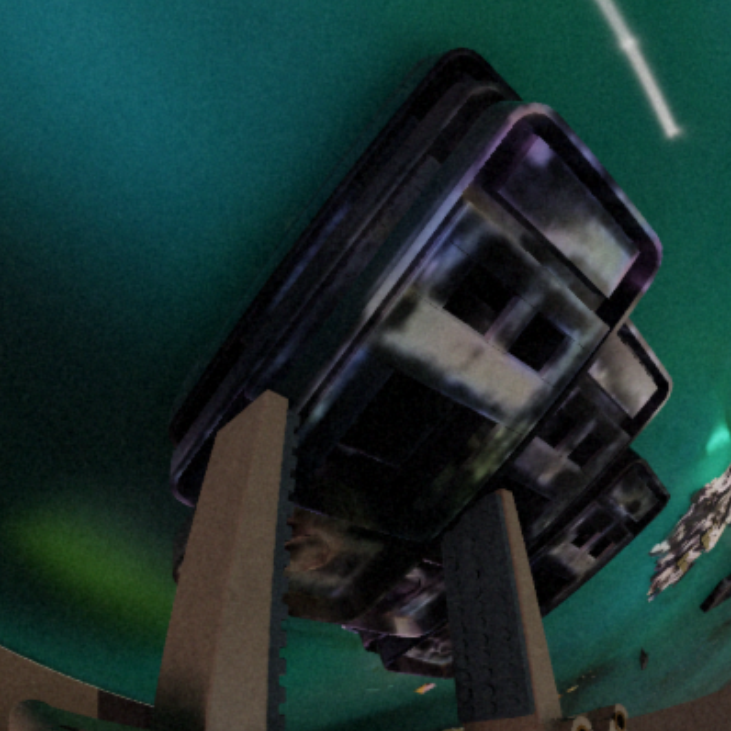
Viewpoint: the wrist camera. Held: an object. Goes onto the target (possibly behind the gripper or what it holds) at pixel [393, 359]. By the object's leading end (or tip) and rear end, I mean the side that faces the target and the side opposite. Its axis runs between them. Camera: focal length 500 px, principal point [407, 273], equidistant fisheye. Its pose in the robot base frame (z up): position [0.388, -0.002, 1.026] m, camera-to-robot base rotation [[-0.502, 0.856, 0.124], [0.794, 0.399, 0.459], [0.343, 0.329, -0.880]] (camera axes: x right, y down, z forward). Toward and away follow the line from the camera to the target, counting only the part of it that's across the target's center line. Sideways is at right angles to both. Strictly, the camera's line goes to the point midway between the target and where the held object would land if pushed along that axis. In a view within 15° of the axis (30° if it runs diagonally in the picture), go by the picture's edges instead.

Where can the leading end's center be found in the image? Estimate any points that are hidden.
[403, 405]
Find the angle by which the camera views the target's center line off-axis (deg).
35°
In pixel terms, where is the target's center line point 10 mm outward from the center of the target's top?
[408, 380]
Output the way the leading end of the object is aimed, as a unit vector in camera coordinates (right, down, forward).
[-0.34, -0.33, 0.88]
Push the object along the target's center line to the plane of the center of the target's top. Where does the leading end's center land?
[386, 377]
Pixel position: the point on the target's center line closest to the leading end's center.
[411, 385]
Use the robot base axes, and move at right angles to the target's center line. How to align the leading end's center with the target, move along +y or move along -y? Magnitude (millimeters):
-y, 0.9 mm
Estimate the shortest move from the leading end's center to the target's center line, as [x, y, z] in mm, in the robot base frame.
[-5.2, -0.9, 0.0]
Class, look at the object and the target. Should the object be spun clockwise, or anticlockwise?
clockwise
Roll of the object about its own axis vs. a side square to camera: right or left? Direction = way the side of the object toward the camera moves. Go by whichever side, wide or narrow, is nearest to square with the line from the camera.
Left
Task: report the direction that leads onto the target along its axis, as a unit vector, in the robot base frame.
[0.00, 0.00, -1.00]
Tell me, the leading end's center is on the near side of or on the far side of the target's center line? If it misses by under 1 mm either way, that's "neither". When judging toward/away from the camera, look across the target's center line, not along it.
Far side
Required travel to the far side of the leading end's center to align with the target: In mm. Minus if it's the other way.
-3.4
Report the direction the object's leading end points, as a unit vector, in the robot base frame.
[0.00, 0.00, -1.00]
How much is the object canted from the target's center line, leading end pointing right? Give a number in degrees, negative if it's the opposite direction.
0
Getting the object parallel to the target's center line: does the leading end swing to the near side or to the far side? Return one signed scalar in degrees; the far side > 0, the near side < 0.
0
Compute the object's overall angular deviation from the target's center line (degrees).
0°
